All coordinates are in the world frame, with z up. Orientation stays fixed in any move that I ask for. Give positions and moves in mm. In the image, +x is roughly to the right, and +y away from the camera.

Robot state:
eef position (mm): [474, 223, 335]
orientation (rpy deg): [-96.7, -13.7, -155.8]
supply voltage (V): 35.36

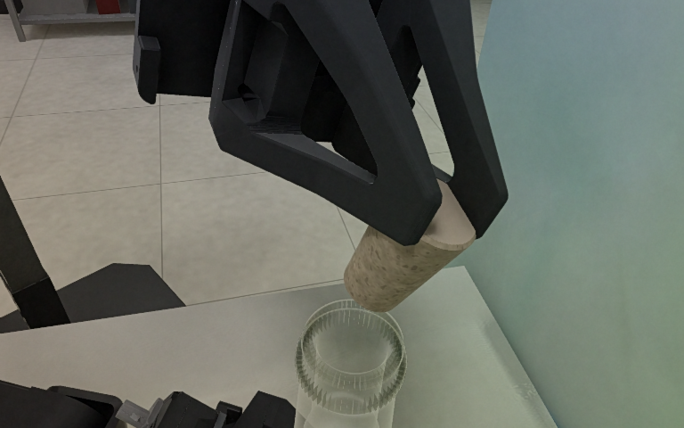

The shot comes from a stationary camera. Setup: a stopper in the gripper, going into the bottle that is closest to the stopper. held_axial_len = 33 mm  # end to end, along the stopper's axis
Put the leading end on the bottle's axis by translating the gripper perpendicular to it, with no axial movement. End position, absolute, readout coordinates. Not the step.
[470, 215, 335]
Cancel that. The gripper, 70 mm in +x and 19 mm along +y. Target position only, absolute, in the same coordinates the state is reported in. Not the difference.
[544, 242, 335]
